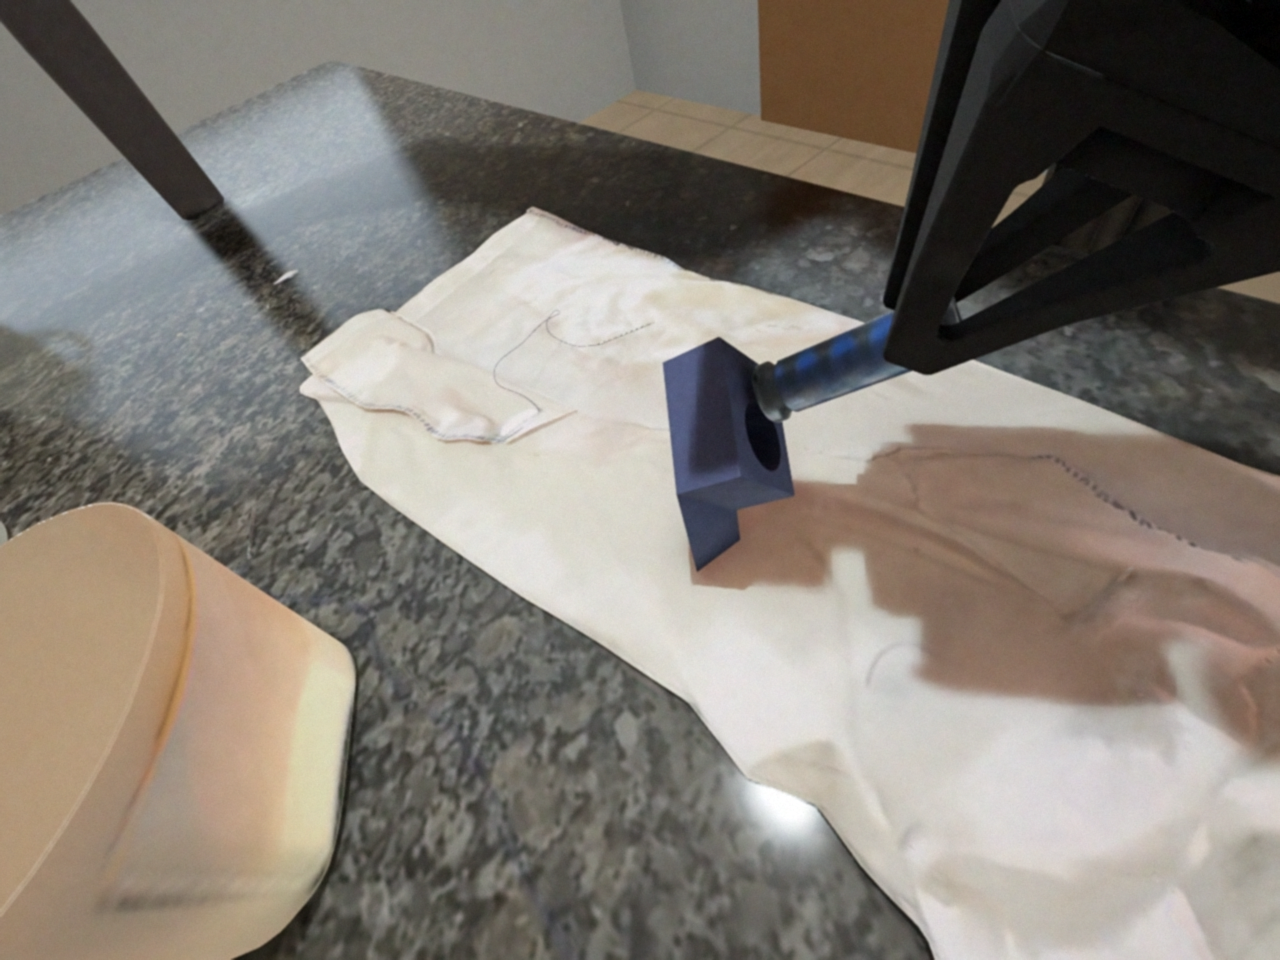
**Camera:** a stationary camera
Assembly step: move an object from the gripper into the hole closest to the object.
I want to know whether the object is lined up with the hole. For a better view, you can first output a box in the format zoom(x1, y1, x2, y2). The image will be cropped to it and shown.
zoom(640, 210, 990, 560)
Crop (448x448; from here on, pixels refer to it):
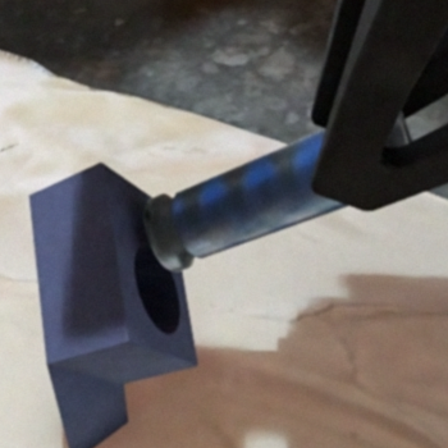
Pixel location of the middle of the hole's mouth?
(158, 288)
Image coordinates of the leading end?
(162, 236)
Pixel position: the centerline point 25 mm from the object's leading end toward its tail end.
(255, 199)
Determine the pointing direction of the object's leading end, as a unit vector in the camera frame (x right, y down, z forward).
[-0.76, 0.26, 0.59]
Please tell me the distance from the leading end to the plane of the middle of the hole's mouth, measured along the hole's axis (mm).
2.8
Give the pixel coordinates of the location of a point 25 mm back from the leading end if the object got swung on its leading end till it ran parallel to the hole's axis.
(256, 201)
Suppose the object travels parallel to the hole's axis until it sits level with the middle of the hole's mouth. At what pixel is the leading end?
(152, 239)
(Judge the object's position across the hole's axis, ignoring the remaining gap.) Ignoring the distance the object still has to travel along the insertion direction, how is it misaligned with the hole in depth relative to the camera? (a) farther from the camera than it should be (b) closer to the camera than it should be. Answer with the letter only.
a
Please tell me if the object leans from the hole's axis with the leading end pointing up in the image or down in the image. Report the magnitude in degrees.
1° down
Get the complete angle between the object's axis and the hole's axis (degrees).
1
